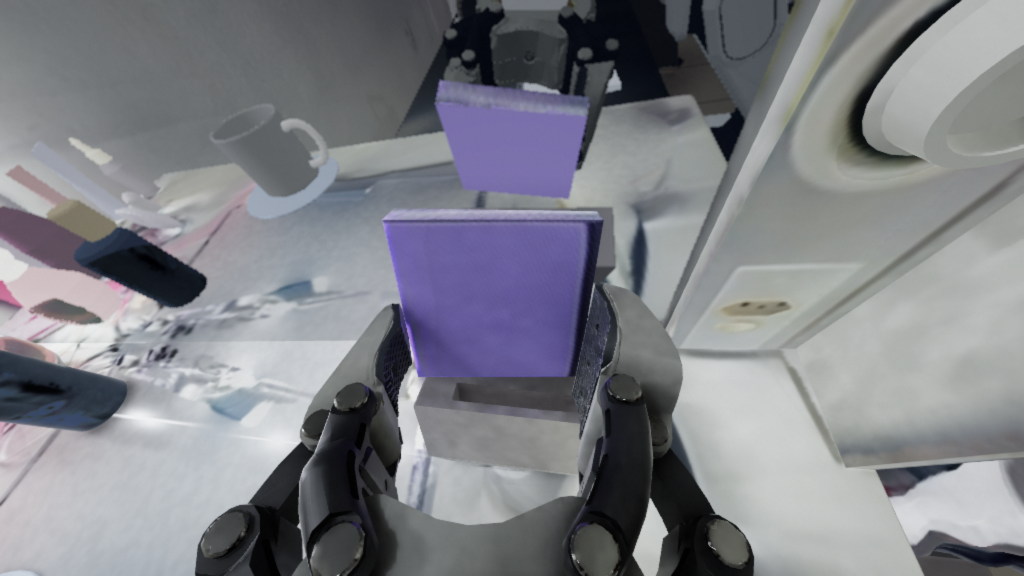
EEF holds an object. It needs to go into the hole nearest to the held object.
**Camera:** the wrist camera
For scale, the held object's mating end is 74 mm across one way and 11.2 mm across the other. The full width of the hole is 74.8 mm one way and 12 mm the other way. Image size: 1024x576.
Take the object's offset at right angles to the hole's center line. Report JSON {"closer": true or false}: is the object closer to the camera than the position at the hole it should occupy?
{"closer": true}
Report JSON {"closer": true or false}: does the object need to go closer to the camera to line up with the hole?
{"closer": false}
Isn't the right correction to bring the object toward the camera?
No
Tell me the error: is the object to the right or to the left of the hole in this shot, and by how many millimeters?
To the left, 10.7 millimeters
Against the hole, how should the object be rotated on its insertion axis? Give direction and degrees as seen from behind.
Clockwise 7°
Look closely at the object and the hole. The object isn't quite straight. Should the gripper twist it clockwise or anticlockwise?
clockwise
